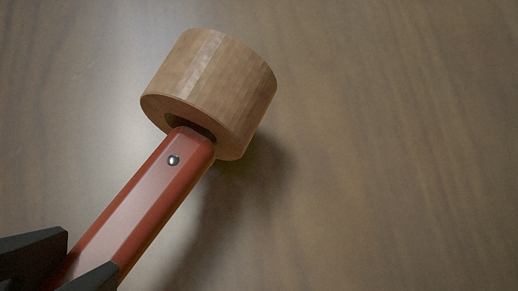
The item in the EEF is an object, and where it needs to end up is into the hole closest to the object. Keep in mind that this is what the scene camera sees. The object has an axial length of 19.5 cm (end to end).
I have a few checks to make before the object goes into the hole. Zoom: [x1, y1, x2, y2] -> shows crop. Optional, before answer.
[80, 51, 320, 291]
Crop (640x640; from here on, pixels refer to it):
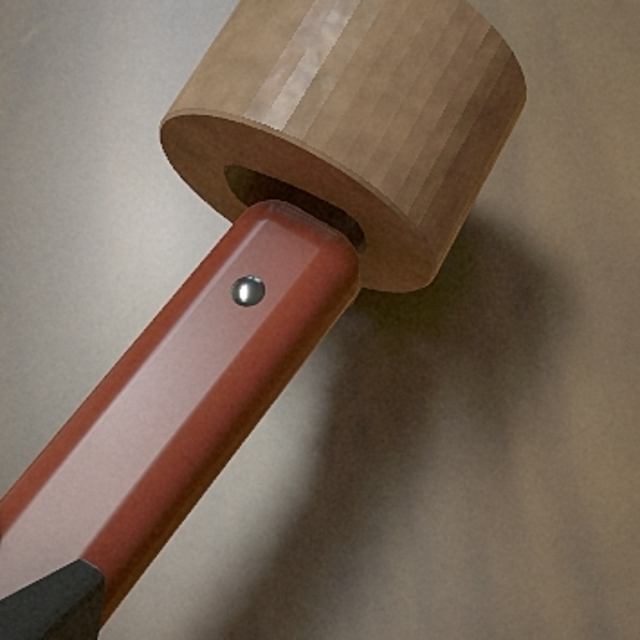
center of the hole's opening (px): [295, 209]
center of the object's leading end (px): [320, 229]
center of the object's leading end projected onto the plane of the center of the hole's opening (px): [325, 220]
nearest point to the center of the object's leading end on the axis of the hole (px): [290, 217]

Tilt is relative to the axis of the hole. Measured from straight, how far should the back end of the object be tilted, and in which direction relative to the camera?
2.3°, away from the camera

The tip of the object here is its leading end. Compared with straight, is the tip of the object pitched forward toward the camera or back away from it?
The tip is pitched back away from the camera.

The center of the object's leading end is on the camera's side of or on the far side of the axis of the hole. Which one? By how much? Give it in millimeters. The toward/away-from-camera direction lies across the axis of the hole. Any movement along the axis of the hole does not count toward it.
1.8 mm to the camera's side

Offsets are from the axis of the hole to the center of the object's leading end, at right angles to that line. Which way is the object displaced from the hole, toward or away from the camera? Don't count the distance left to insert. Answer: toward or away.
toward

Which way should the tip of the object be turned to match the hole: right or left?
Left

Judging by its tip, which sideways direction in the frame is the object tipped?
Right
